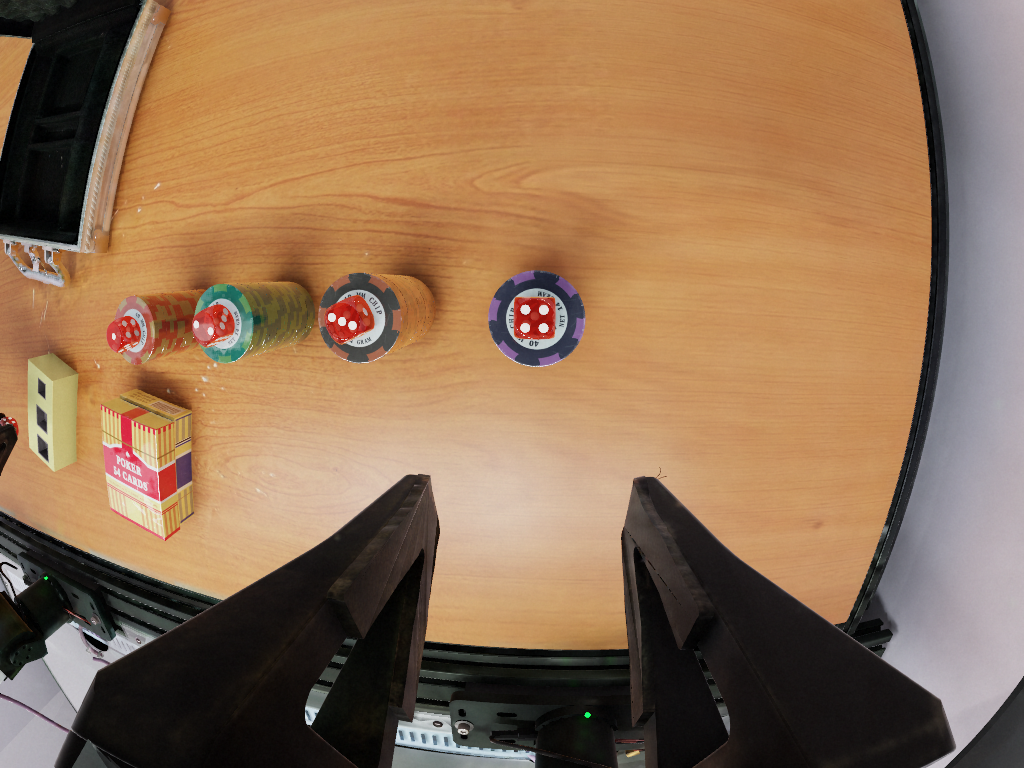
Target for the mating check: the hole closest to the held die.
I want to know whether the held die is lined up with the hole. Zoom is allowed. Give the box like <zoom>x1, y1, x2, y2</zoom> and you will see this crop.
<zoom>0, 370, 100, 470</zoom>
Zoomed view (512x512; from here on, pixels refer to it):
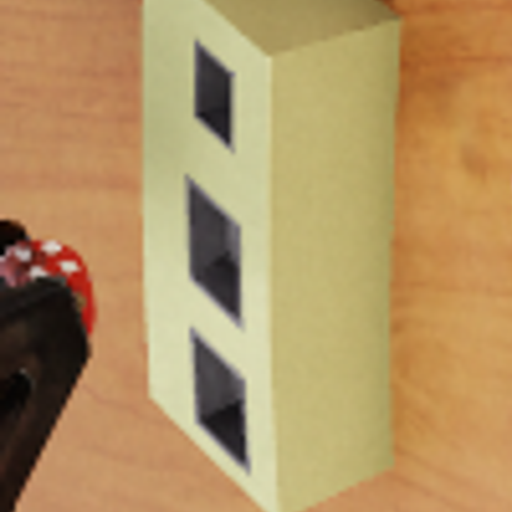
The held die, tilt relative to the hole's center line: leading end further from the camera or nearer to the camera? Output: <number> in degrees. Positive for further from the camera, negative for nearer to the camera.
3
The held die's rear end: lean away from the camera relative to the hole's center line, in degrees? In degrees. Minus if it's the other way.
-3
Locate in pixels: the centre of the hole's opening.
(214, 253)
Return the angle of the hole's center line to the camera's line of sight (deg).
63 degrees
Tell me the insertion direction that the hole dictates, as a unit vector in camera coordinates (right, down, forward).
[0.06, -0.21, 0.98]
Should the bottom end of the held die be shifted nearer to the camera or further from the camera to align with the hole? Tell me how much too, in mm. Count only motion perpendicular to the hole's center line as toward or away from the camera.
Can't tell exactly from this view: probably between 4.0 mm nearer and 6.0 mm further. I'd look again from closer, or from another side.
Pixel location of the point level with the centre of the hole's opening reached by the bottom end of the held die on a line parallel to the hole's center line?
(213, 243)
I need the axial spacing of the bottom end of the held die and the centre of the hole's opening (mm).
32.8 mm
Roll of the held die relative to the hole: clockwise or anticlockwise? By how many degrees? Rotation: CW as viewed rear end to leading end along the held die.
clockwise, 2 degrees
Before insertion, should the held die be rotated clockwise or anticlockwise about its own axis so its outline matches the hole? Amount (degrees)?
anticlockwise, 2 degrees
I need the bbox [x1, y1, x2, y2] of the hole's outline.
[189, 183, 240, 323]
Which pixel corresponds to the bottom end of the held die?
(77, 294)
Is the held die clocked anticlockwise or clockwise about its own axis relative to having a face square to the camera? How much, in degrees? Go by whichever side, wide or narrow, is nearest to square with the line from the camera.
clockwise, 34 degrees
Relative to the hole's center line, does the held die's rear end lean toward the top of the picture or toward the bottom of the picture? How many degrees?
up, 6 degrees
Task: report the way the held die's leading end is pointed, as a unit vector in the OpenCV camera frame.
[0.02, -0.11, 0.99]
